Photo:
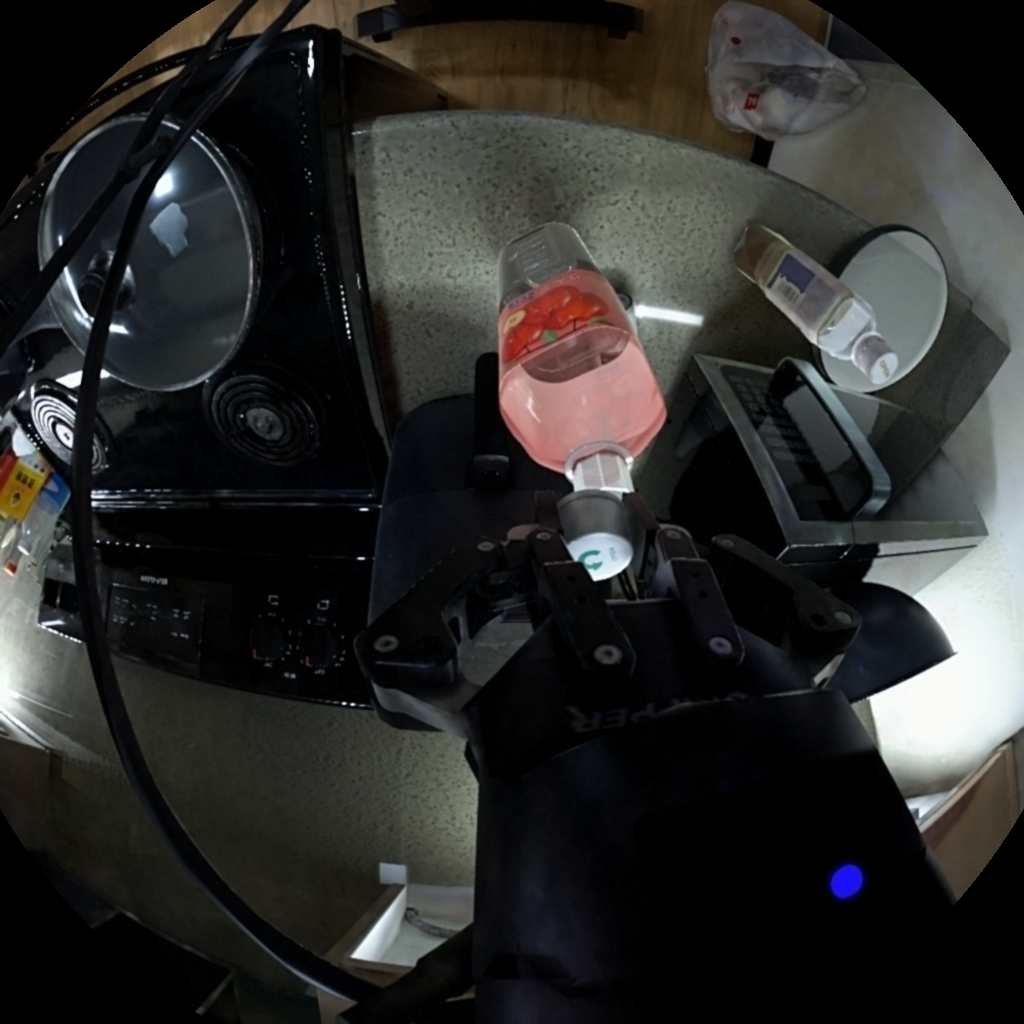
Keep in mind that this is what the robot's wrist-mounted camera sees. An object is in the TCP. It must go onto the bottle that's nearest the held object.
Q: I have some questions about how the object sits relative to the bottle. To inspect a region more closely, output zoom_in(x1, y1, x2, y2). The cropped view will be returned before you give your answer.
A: zoom_in(490, 420, 670, 600)
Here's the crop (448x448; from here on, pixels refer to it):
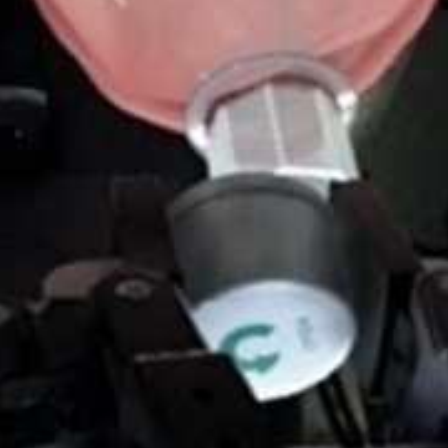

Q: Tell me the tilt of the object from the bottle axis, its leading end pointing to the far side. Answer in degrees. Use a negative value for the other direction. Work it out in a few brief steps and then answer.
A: If it were straight, the object would be seen about 56° from end-on
It's seen about 47° from end-on
Its tail end leans 56 - 47 = 9° to the near side, so its leading end points to the far side
Answer: 9

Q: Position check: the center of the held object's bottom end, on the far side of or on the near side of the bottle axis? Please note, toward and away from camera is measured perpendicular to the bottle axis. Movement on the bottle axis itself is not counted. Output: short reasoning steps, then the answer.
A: Leading end at [244, 238], bottle at [290, 213]
Gap along the axis ≈ 5.9 mm
Pushed straight on, it lands at [240, 210]
Its miss has a component of 12.1 px to the near side
Scale that way ≈ 3.33 px/mm
Offset = 12.1 / 3.33 = 3.6 mm
Answer: Near side
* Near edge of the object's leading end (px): [230, 171]
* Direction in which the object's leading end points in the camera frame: [0.00, -0.71, 0.71]
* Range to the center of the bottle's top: 17.9 cm
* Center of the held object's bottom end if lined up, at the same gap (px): [296, 241]
